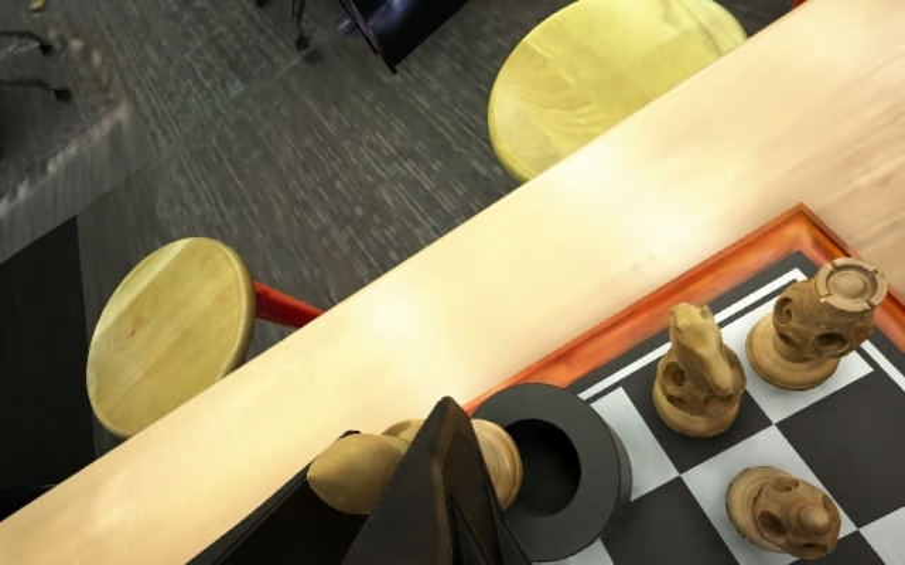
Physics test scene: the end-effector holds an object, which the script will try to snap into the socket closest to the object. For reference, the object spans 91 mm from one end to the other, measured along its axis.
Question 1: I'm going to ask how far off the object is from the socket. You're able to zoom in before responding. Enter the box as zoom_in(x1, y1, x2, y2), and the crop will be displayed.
zoom_in(170, 45, 690, 565)
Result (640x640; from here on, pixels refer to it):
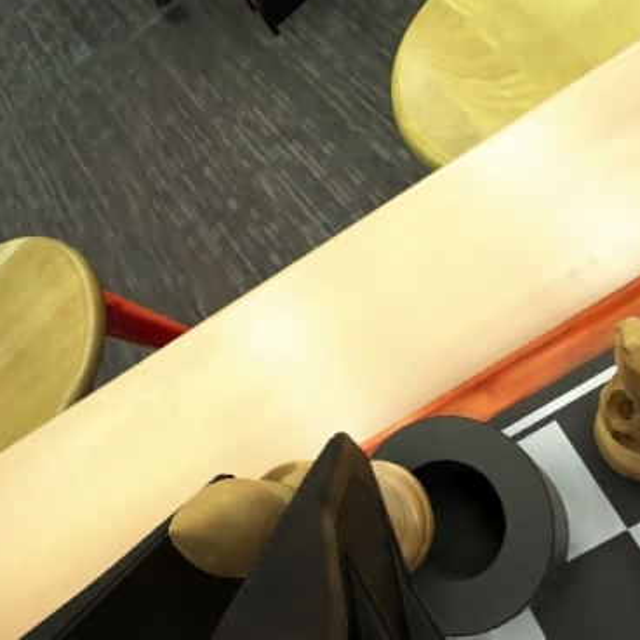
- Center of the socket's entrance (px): (445, 519)
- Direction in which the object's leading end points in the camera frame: [0.35, 0.29, 0.89]
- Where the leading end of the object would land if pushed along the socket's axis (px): (393, 522)
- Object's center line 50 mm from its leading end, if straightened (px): (291, 509)
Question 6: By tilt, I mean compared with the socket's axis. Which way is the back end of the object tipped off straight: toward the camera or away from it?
The back end is tipped toward the camera.
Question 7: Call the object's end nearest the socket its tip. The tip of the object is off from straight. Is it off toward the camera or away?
away
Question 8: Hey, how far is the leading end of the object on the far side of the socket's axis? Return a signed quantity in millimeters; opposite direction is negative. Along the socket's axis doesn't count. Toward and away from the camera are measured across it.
+15
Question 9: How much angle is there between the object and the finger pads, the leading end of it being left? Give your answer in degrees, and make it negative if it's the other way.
0
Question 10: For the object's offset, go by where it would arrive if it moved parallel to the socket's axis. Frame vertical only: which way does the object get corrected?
Toward the top
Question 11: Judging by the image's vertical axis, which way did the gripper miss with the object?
Down
